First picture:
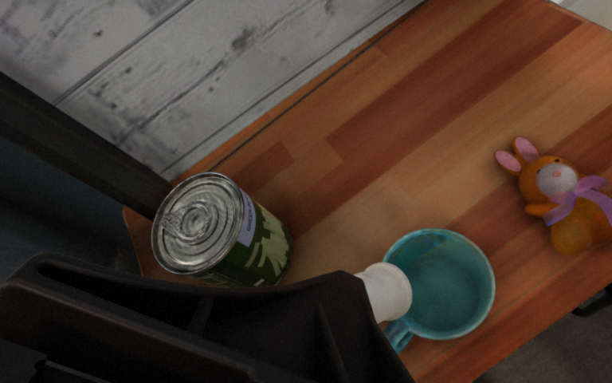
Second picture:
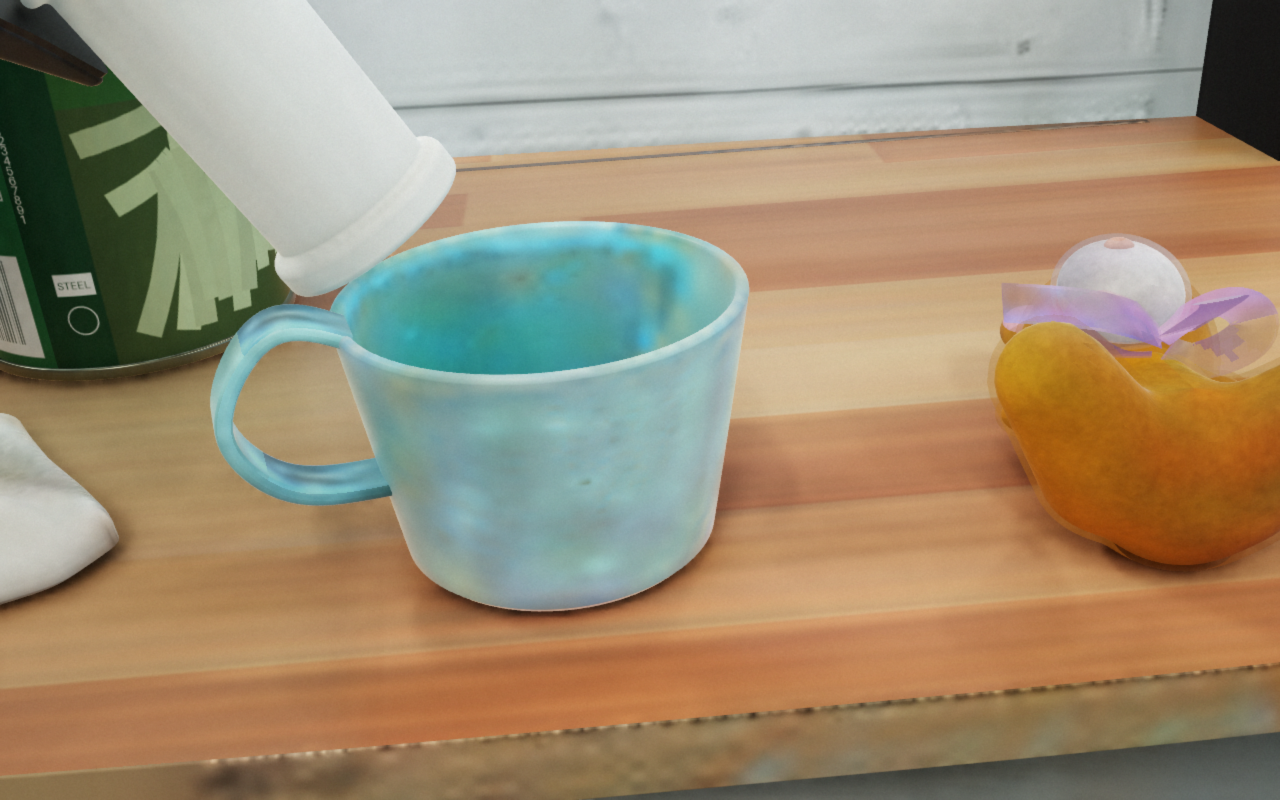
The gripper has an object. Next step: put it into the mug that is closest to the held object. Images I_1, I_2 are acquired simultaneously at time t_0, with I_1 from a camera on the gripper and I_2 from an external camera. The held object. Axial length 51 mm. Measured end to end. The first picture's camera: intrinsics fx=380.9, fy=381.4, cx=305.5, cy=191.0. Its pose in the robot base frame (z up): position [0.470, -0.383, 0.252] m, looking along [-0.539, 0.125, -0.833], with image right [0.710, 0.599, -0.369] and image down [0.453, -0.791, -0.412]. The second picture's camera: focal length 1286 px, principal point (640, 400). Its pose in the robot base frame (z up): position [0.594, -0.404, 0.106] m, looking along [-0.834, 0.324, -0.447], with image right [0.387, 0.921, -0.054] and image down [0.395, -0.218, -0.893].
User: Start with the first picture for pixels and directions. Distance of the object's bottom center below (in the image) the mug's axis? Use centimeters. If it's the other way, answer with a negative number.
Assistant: 0.49
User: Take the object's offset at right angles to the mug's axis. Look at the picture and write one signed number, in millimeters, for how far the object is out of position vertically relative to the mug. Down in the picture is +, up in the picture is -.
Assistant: +4.9 mm
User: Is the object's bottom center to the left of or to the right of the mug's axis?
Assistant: Left
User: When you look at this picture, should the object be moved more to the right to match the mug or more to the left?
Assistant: right
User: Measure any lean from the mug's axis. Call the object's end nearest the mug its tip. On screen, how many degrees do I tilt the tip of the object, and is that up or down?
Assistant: 19.8°, down
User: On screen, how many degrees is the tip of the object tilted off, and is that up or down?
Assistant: 19.8°, up
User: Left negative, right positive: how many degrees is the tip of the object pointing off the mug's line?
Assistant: 22.7°
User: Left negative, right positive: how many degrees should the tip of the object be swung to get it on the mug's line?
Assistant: -22.7°
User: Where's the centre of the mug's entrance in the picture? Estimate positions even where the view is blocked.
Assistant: (433, 280)
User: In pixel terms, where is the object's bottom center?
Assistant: (387, 290)
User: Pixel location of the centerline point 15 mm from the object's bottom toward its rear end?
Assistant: (371, 296)
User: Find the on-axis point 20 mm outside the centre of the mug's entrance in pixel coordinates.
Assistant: (429, 271)
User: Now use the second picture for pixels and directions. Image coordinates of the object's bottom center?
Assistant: (376, 228)
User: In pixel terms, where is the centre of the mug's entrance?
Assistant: (539, 288)
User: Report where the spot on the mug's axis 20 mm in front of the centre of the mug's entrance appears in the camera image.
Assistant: (526, 149)
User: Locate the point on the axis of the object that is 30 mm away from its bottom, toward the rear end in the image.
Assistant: (230, 57)
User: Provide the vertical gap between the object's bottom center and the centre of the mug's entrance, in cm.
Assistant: 0.79 cm
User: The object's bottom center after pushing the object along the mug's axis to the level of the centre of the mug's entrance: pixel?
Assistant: (384, 280)
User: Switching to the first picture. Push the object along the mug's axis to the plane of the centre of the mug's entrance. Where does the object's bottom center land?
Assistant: (389, 293)
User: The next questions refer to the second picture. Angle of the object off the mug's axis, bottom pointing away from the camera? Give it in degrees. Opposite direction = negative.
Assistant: 2.7
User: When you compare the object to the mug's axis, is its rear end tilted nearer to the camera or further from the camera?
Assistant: Nearer
